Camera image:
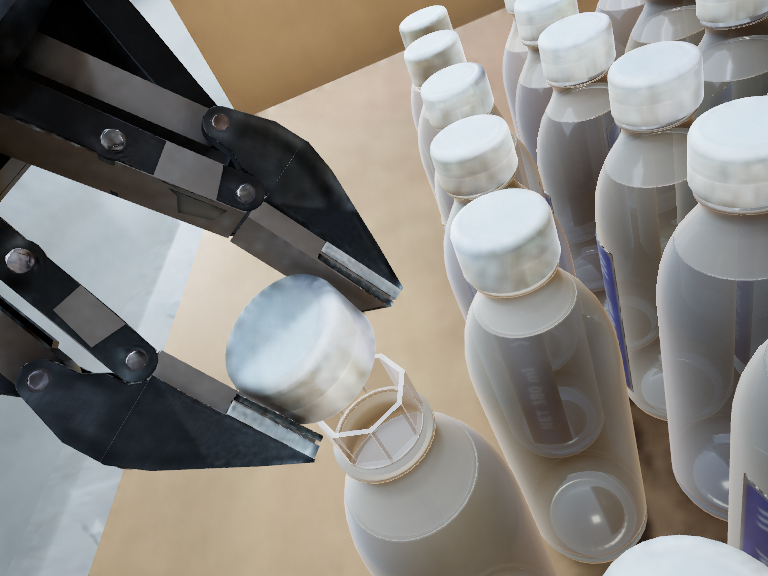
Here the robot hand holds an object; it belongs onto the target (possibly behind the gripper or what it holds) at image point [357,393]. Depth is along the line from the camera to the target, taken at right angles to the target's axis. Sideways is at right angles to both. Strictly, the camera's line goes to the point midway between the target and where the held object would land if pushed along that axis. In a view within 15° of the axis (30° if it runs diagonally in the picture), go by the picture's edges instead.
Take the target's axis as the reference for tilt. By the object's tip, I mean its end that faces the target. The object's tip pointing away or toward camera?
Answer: away
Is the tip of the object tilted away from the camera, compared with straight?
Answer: Yes
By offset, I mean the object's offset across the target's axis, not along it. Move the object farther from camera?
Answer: No
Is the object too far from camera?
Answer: Yes
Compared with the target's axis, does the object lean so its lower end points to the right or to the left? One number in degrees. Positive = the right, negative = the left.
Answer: +12
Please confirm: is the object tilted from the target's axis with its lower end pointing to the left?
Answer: No
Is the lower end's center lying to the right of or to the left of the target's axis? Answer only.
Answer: Left
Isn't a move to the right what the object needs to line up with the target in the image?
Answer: Yes
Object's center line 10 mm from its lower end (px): (296,344)
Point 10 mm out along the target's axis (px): (342,369)
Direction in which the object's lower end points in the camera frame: [0.48, 0.52, 0.71]
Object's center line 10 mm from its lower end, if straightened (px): (302,336)
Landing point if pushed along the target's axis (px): (342,393)
